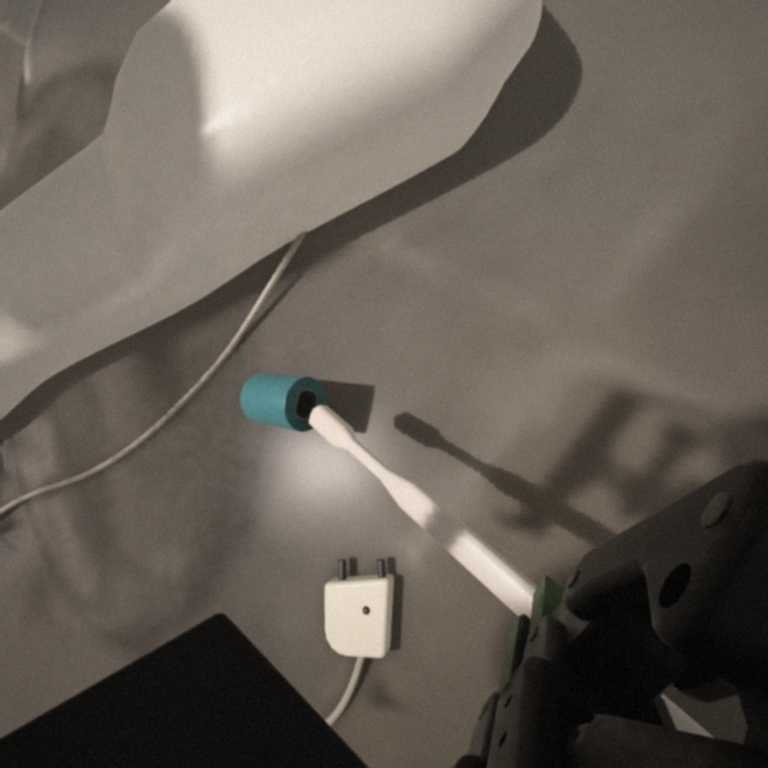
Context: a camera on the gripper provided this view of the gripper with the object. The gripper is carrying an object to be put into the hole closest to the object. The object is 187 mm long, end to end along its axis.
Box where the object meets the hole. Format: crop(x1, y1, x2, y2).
crop(230, 350, 380, 500)
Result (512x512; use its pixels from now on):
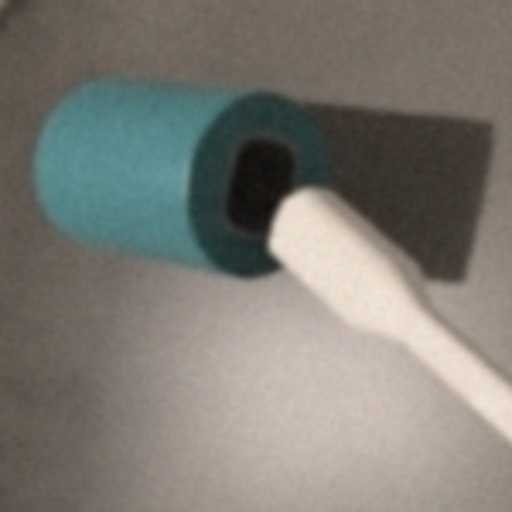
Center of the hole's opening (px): (261, 185)
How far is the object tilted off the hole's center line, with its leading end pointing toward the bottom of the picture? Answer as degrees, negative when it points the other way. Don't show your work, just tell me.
-24
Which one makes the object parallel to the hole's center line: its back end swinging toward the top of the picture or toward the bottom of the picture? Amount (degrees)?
24° up
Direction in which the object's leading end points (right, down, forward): [-0.66, -0.46, 0.59]
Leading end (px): (288, 210)
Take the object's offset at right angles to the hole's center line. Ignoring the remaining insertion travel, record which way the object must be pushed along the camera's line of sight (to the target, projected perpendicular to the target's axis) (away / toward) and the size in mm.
Away, 7.6 mm
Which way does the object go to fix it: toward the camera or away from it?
Away from the camera, 7.6 mm.
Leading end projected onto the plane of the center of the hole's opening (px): (222, 198)
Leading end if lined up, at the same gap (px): (327, 196)
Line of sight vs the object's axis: 49°
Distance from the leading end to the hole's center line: 8.2 mm
